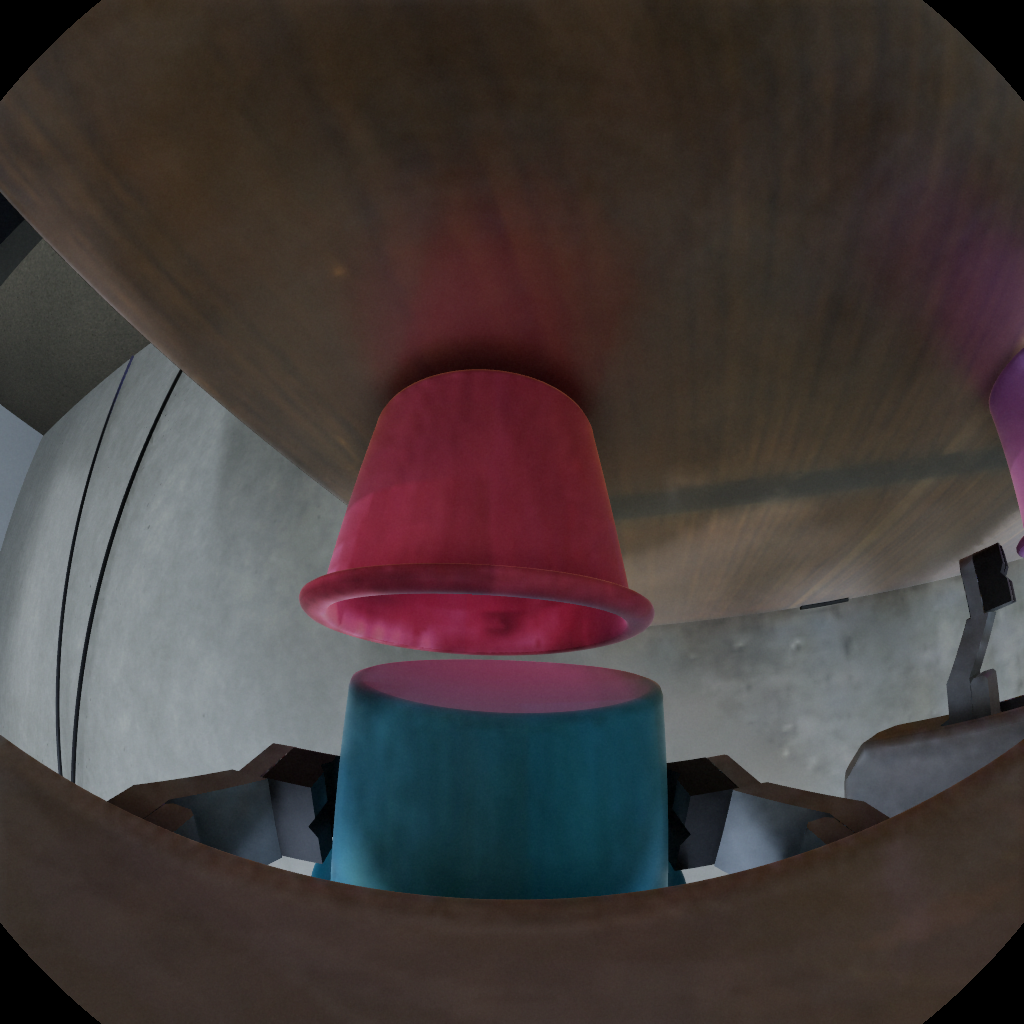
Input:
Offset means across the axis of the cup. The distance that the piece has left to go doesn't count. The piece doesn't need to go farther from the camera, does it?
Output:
Yes, it does.

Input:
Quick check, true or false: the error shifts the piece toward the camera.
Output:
True

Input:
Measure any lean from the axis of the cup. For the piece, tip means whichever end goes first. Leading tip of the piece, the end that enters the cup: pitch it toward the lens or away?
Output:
Away

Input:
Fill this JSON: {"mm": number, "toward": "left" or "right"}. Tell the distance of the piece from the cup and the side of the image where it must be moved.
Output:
{"mm": 6.2, "toward": "left"}

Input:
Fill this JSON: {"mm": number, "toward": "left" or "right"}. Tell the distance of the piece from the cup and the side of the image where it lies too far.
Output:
{"mm": 6.2, "toward": "right"}
